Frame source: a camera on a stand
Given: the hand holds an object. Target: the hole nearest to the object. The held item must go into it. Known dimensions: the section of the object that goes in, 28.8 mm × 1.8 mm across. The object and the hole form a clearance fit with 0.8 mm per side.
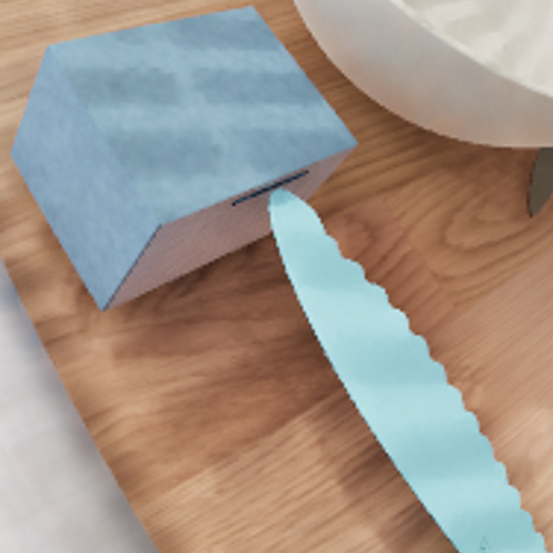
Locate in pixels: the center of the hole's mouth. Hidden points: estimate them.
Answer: (272,186)
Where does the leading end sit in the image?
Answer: (274,190)
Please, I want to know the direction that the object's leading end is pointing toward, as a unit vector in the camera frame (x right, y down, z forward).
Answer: [-0.51, -0.86, 0.01]
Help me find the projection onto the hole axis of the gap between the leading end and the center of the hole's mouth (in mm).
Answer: 1.2
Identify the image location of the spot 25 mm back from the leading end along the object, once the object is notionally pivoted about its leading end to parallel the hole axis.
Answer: (328,265)
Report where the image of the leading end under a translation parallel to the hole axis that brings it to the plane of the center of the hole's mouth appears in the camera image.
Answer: (272,187)
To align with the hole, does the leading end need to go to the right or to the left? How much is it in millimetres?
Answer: 0.1 mm right
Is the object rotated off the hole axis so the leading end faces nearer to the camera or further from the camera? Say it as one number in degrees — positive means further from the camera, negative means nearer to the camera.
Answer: -13.6
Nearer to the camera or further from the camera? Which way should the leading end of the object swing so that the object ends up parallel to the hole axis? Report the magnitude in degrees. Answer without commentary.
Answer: 13.6 degrees further
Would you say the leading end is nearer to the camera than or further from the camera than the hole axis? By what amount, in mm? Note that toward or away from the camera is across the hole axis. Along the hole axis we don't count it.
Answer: Unclear from this view: somewhere between 4.0 mm nearer and 10.0 mm further. I'd look again from closer, or from another side.
